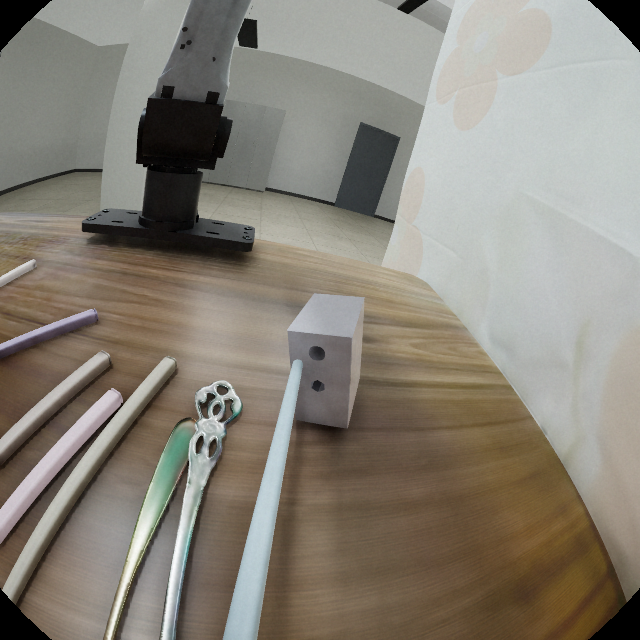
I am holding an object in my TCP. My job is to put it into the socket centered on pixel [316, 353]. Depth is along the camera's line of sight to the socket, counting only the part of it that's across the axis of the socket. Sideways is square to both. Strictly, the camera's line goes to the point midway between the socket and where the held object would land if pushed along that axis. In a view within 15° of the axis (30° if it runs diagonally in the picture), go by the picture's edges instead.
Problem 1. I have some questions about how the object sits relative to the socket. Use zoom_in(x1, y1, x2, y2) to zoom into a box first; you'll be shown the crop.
zoom_in(240, 320, 340, 420)
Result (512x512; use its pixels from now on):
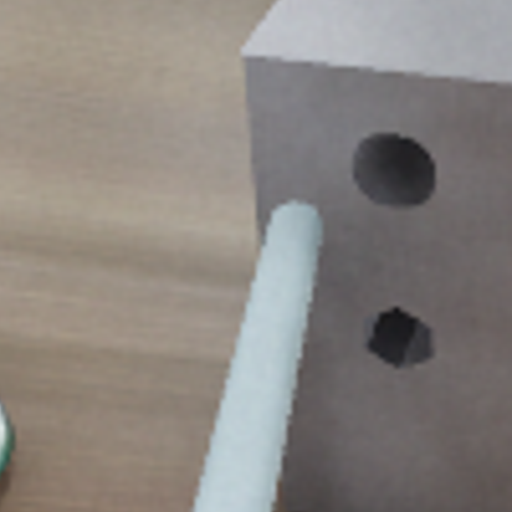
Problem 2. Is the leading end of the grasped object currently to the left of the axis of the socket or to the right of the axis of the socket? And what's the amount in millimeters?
Left, 5.1 mm
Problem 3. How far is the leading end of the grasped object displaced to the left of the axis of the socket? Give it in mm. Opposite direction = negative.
+5.1
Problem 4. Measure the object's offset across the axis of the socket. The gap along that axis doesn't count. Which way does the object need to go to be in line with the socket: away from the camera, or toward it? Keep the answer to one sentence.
It needs to go toward the camera.
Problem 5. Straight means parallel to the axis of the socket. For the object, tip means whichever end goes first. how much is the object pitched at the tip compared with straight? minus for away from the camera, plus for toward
-6°
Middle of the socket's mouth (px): (393, 171)
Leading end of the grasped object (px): (298, 218)
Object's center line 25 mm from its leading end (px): (252, 423)
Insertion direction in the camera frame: [0.25, -0.44, 0.86]
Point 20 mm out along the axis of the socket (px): (319, 323)
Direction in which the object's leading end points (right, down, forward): [0.06, -0.42, 0.91]
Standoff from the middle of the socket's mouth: 4.6 mm
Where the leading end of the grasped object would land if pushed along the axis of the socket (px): (315, 187)
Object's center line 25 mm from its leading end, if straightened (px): (183, 423)
